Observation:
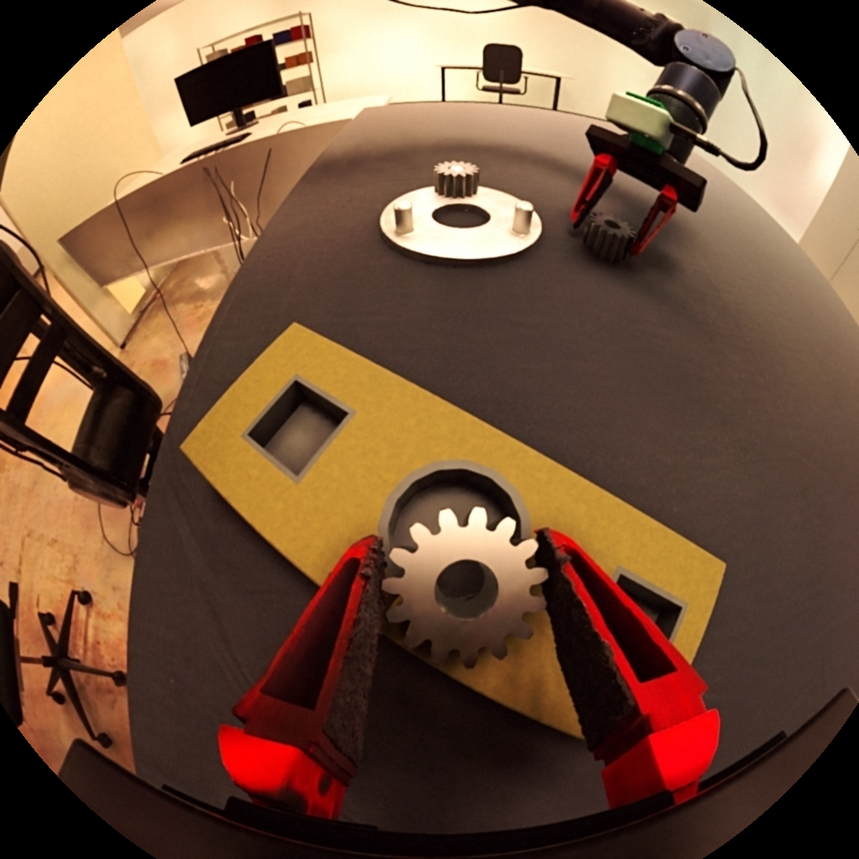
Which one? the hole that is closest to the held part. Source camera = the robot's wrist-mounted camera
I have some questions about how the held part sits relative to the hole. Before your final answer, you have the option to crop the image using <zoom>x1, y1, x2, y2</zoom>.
<zoom>270, 380, 670, 780</zoom>
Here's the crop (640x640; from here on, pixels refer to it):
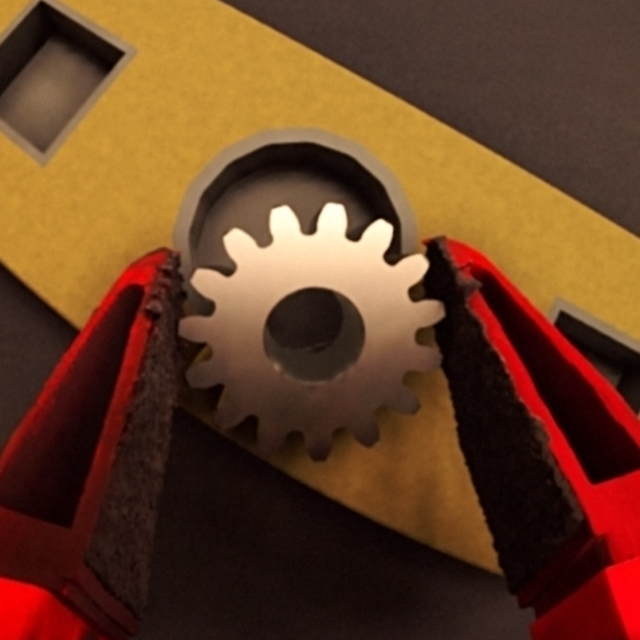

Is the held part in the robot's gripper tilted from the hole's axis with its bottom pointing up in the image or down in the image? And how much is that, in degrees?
9° up

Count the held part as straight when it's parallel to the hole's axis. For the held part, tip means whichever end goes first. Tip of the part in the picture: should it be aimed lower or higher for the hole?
lower

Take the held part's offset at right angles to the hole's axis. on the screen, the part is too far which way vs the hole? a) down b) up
a

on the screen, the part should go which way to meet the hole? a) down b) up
b

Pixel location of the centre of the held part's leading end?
(304, 317)

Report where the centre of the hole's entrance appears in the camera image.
(296, 241)

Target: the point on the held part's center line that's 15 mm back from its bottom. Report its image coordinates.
(309, 327)

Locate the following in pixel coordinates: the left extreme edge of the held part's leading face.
(196, 317)

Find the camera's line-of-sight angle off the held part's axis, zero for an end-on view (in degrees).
7

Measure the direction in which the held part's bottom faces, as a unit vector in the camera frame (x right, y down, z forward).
[0.03, 0.31, 0.95]

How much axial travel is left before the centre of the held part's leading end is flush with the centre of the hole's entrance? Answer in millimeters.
Can't tell exactly when looking along the axis: about 0 to 13 mm. A side view would settle it.

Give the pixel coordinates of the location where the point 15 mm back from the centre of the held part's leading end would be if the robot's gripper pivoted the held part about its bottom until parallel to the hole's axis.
(309, 313)

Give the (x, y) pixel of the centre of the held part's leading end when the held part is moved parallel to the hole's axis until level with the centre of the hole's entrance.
(303, 318)

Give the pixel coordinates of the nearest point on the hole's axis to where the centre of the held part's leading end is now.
(296, 238)
